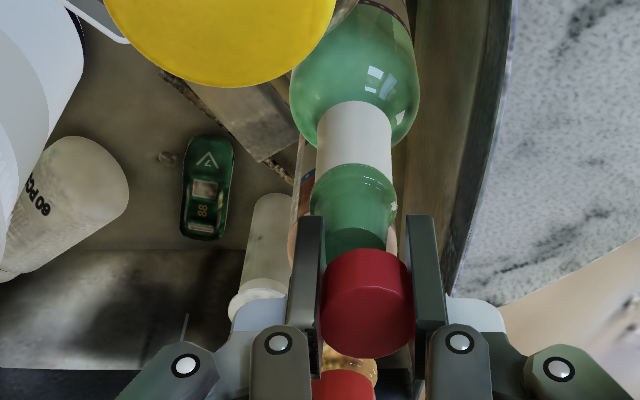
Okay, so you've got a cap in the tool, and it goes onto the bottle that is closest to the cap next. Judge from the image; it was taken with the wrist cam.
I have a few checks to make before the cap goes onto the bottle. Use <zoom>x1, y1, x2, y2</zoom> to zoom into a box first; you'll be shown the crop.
<zoom>270, 180, 460, 370</zoom>
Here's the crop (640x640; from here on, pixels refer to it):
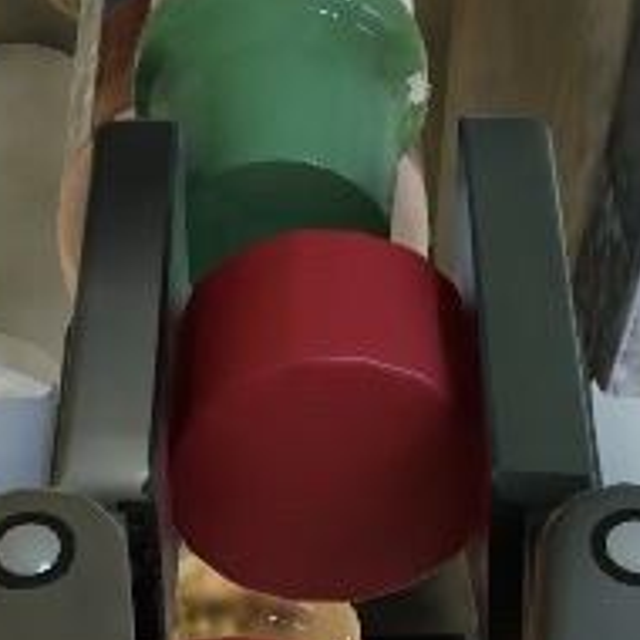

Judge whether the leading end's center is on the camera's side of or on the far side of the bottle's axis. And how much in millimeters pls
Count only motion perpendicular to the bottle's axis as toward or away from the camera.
camera's side, 0.5 mm

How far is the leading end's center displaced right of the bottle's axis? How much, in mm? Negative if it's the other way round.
+3.3

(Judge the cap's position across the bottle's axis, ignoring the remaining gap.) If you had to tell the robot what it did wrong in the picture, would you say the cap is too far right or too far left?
I'd say it's too far right.

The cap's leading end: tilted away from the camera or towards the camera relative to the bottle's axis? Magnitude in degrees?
away, 5°

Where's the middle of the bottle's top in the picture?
[279, 242]

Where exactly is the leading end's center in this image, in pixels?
[323, 350]

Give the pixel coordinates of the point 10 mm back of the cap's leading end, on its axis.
[326, 442]

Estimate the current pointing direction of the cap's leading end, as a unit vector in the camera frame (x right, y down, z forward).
[0.04, -0.55, 0.84]

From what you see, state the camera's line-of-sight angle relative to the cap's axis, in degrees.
41°

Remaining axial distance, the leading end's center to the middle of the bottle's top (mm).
12.4 mm

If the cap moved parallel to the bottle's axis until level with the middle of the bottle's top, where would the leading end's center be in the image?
[320, 237]
